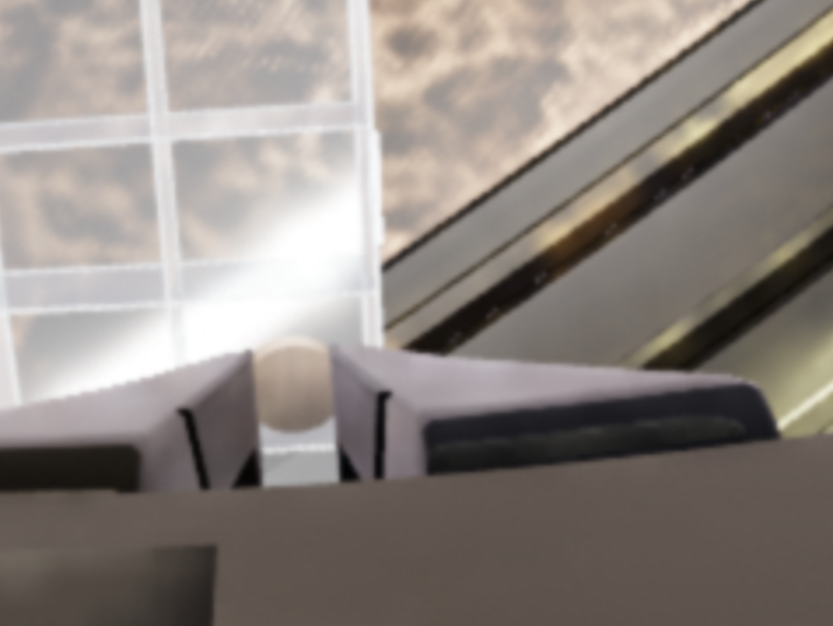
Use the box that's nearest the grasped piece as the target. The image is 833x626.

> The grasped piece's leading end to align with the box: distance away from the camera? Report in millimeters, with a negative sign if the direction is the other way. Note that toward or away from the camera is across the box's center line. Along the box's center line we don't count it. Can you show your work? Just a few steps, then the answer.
Leading end at (292, 374), box at (267, 216)
Gap along the axis ≈ 34.0 mm
Pushed straight in, it lands at (288, 283)
Its miss has a component of 67.4 px away from the camera
Scale that way ≈ 6.59 px/mm
Offset = 67.4 / 6.59 = 10.2 mm
Answer: -10.2

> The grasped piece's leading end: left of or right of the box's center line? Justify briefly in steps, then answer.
Leading end at (292, 374), box at (267, 216)
Gap along the axis ≈ 34.0 mm
Pushed straight in, it lands at (288, 283)
Its miss has a component of 20.5 px right
Scale that way ≈ 6.89 px/mm
Offset = 20.5 / 6.89 = 3.0 mm
Answer: Right

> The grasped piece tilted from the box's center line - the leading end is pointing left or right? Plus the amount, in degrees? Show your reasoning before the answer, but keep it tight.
Leading end at (292, 374)
10 mm back along its center line: (297, 420)
If it were straight, that would be at (293, 409)
The difference has a component of 3.3 px right
At about 8.99 px/mm, that's 3.3 / 8.99 = 0.4 mm
Its tail end leans asin(0.4 / 10) = 2° that way, so its leading end points left
Answer: Left, 2°

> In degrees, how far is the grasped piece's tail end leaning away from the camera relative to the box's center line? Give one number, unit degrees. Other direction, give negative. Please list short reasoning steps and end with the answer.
If it were straight, the grasped piece would be seen about 23° from end-on
It's seen about 32° from end-on
Its tail end leans 32 - 23 = 9° away from the camera, so its leading end points towards the camera
Answer: 9
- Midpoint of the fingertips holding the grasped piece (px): (295, 397)
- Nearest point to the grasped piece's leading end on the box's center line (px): (266, 293)
